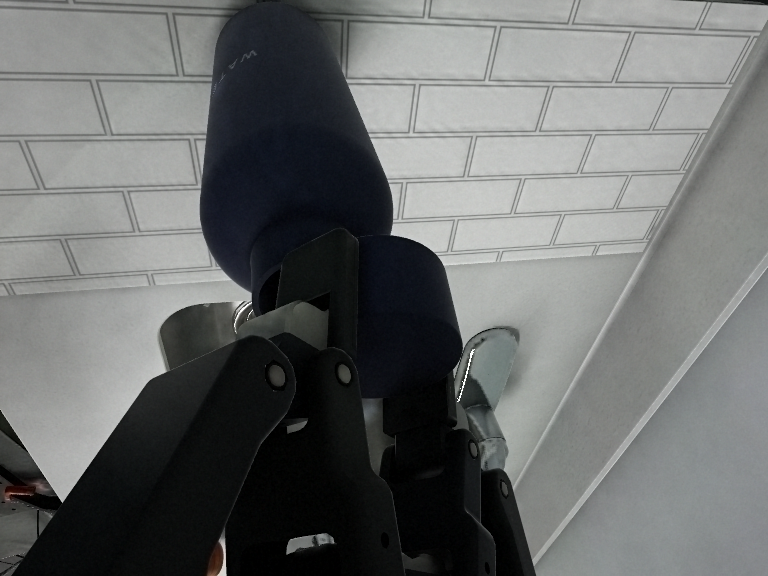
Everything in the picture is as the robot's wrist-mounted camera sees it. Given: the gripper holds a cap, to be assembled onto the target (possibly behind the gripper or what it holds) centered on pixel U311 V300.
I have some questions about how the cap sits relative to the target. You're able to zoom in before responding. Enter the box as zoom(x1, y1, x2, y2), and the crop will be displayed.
zoom(130, 90, 550, 510)
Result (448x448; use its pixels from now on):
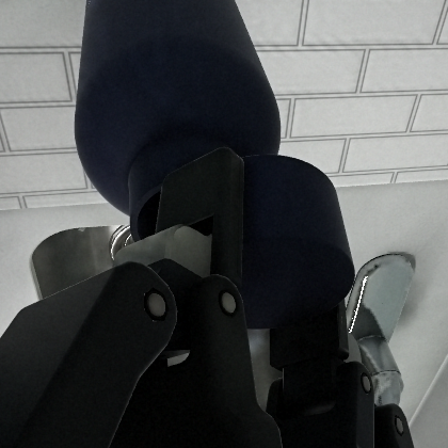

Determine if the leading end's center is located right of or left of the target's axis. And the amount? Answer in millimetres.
19.8 mm right

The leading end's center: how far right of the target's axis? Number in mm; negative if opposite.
+19.8

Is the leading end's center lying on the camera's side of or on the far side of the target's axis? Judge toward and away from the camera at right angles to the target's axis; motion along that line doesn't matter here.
camera's side

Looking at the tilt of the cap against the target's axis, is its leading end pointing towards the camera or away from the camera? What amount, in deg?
7° towards

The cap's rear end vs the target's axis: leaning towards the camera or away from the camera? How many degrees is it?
7° away

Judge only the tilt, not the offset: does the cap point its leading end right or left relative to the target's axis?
right

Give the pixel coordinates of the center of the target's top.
(193, 224)

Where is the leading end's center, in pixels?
(261, 208)

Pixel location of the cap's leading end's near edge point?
(252, 153)

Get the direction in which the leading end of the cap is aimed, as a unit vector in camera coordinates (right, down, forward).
[-0.10, -0.76, 0.64]

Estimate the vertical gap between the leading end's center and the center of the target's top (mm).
8.1

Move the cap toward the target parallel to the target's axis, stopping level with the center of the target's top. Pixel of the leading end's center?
(255, 189)
